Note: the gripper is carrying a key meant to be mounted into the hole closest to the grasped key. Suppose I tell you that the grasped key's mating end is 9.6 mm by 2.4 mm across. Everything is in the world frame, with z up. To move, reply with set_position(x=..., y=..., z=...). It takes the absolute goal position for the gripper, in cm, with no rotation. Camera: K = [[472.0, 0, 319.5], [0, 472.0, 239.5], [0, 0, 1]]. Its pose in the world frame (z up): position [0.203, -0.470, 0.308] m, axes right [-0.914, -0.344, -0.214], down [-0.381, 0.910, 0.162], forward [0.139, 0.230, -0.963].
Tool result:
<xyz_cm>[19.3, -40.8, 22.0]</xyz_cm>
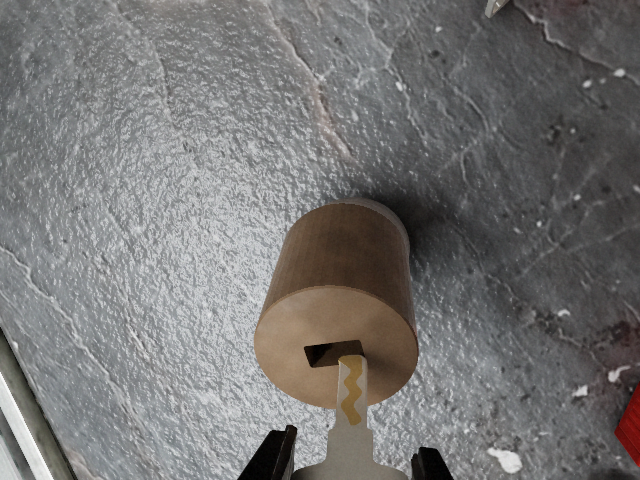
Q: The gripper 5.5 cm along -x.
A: set_position(x=13.8, y=-40.8, z=22.0)
